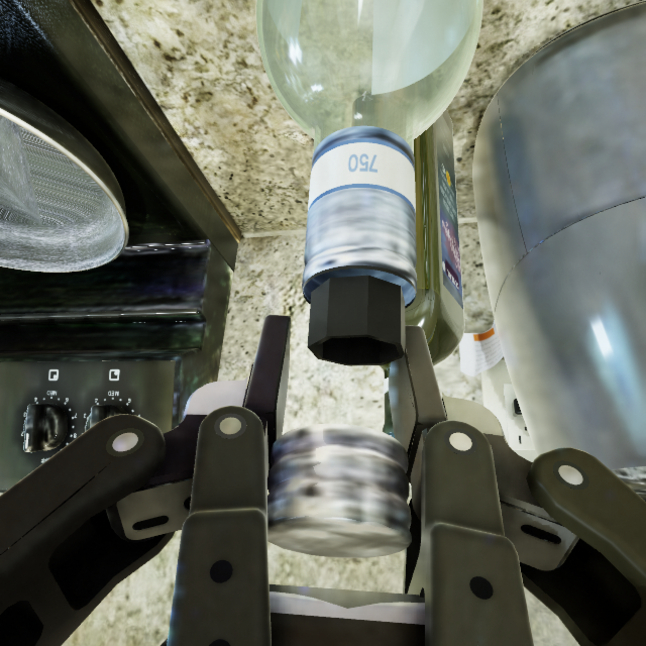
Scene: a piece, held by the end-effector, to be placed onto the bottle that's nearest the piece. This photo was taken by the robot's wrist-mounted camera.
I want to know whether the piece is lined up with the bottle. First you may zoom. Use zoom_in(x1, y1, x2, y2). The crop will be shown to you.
zoom_in(190, 286, 550, 646)
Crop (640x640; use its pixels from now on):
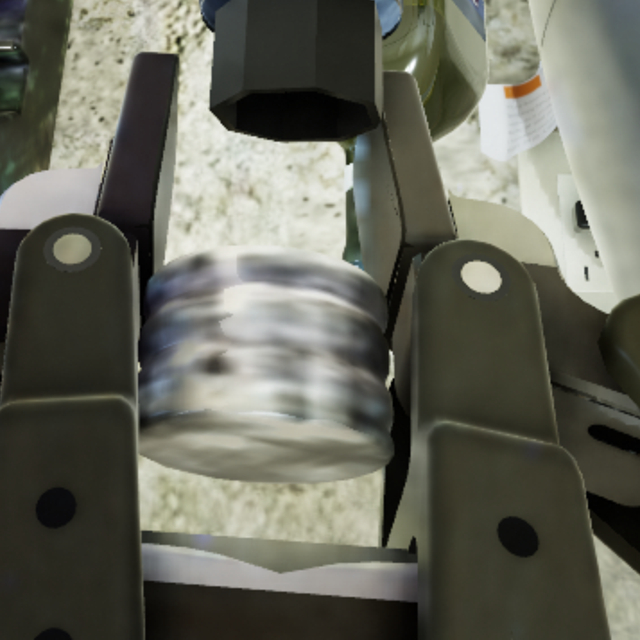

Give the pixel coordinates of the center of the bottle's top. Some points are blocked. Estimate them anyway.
[297, 117]

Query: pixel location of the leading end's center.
[265, 296]

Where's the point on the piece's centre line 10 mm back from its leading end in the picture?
[261, 379]

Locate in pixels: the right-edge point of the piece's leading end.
[386, 302]

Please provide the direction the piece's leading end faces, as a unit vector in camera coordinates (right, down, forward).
[0.06, -0.79, 0.62]

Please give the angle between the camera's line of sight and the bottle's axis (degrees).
71.1

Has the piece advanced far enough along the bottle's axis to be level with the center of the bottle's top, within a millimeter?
No

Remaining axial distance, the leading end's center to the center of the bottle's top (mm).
24.5 mm

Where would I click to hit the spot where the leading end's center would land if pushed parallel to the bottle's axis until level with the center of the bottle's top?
[273, 109]

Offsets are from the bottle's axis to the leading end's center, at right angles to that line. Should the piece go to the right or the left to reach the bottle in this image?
The right

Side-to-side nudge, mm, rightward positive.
3.3 mm

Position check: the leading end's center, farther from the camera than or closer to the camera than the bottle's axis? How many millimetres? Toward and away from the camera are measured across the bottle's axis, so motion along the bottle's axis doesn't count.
3.1 mm closer

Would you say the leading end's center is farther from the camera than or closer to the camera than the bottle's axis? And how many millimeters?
3.1 mm closer

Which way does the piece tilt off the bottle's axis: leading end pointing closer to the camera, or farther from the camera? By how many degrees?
15.8° farther

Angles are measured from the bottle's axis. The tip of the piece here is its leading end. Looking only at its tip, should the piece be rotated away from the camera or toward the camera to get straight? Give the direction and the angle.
Toward the camera, 15.8°
